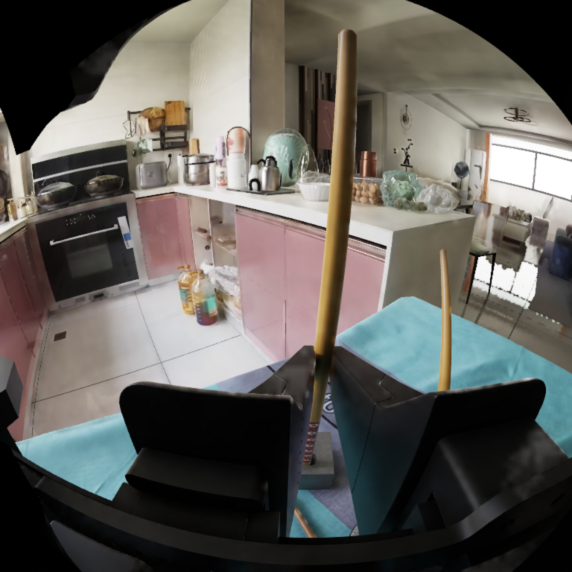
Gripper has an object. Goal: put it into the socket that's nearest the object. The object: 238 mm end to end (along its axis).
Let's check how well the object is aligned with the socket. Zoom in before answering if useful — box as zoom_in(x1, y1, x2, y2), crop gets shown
zoom_in(250, 410, 350, 510)
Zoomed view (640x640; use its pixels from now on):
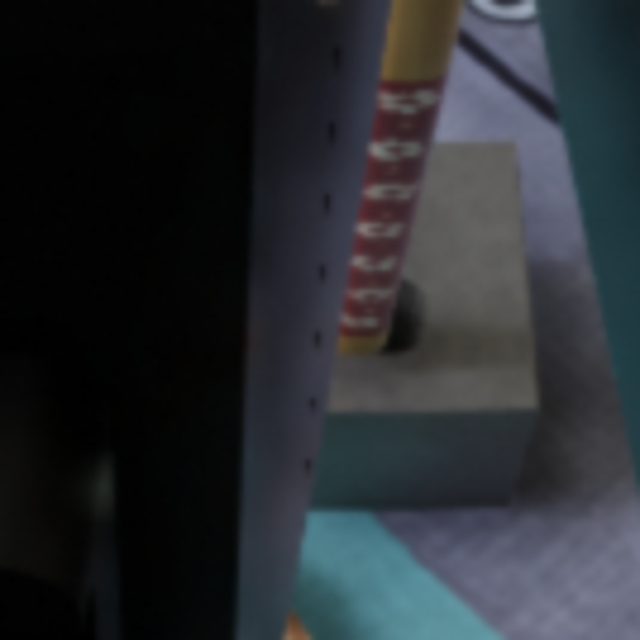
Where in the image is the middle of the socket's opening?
(379, 314)
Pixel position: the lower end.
(356, 329)
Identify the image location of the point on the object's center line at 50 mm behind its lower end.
(381, 188)
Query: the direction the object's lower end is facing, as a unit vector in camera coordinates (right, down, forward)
[0.01, 0.79, 0.61]
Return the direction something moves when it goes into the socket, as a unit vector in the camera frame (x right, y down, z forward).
[0.00, 0.90, 0.43]
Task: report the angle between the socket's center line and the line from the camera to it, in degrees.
29°
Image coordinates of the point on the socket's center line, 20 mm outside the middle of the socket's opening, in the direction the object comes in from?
(390, 233)
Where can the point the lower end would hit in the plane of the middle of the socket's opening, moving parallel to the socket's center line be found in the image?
(355, 334)
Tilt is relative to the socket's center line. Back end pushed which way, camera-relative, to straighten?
Away from the camera.
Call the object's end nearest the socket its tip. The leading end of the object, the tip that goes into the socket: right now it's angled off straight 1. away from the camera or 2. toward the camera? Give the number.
1
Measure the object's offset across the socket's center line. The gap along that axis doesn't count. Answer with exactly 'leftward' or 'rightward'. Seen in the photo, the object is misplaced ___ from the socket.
leftward
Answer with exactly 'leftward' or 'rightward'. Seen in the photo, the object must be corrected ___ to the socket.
rightward
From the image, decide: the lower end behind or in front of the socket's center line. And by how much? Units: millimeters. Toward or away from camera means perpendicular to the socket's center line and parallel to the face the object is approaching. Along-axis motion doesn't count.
in front, 3.3 mm
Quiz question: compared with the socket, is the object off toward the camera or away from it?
Toward it
